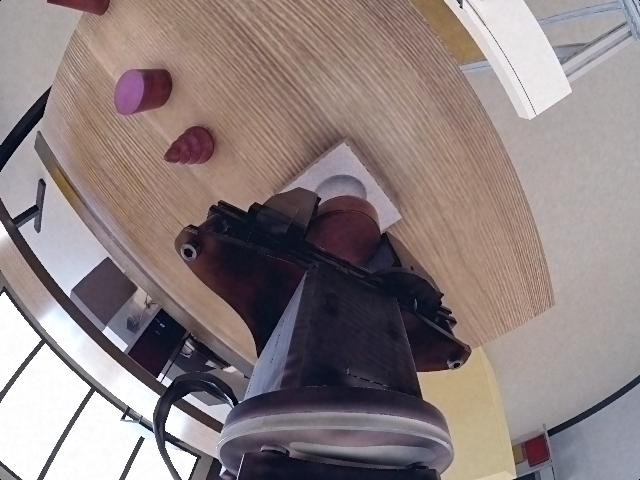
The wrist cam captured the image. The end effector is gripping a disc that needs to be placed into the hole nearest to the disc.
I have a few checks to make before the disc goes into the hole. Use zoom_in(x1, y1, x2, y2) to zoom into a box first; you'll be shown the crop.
zoom_in(260, 110, 440, 290)
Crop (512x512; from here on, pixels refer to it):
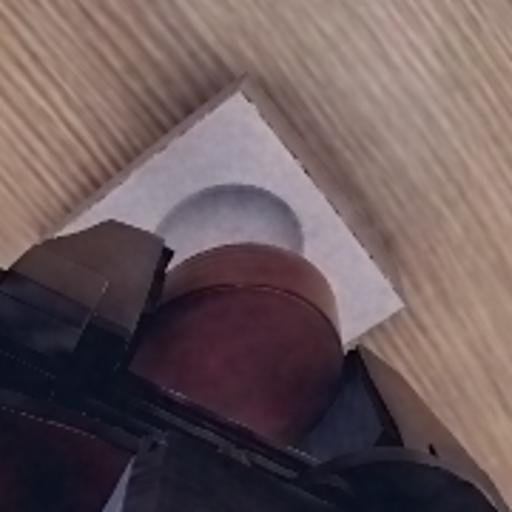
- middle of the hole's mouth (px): (223, 255)
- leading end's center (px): (232, 333)
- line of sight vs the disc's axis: 28°
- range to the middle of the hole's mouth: 20.2 cm
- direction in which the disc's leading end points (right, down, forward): [0.13, -0.51, 0.85]
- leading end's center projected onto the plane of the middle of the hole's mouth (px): (252, 224)
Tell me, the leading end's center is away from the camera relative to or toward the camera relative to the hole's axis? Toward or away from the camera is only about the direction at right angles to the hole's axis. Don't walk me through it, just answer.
toward
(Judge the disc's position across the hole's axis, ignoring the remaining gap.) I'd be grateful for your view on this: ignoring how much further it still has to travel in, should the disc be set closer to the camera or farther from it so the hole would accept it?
farther
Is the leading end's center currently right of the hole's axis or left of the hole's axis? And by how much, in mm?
5.4 mm right
